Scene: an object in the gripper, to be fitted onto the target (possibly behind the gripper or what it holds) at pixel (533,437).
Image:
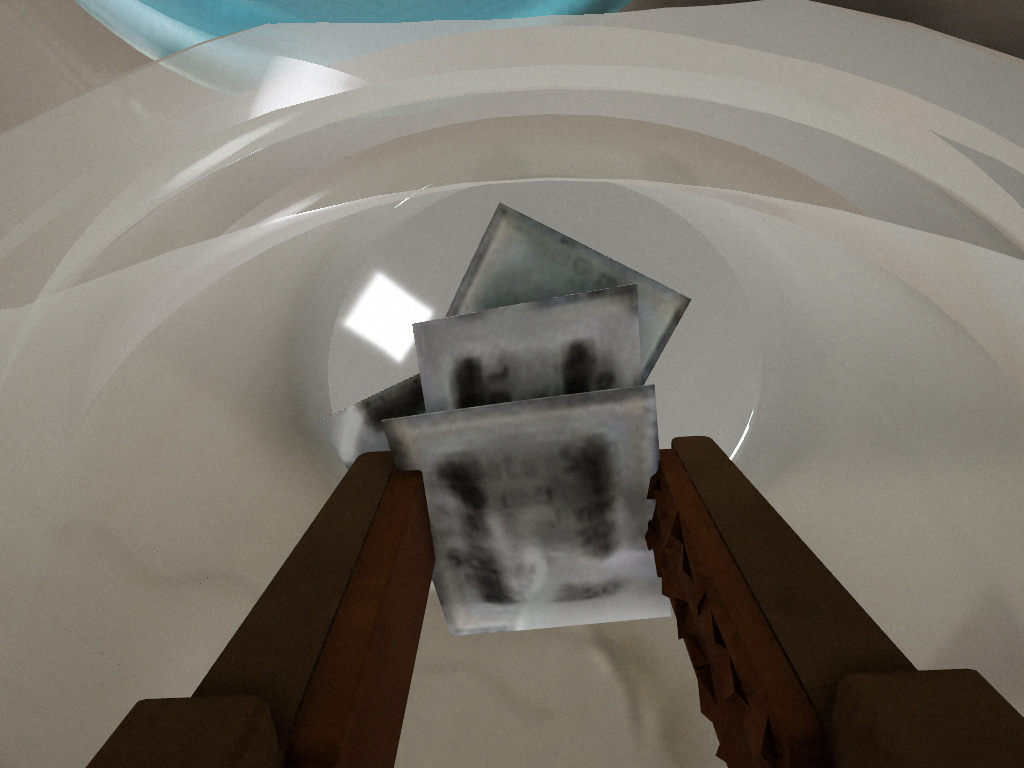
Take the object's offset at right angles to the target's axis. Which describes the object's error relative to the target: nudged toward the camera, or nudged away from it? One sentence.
It's nudged away from the camera.
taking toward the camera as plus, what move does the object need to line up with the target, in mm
+6.5 mm
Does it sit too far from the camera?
Yes.
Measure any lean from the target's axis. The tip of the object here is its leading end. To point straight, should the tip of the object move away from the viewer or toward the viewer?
away
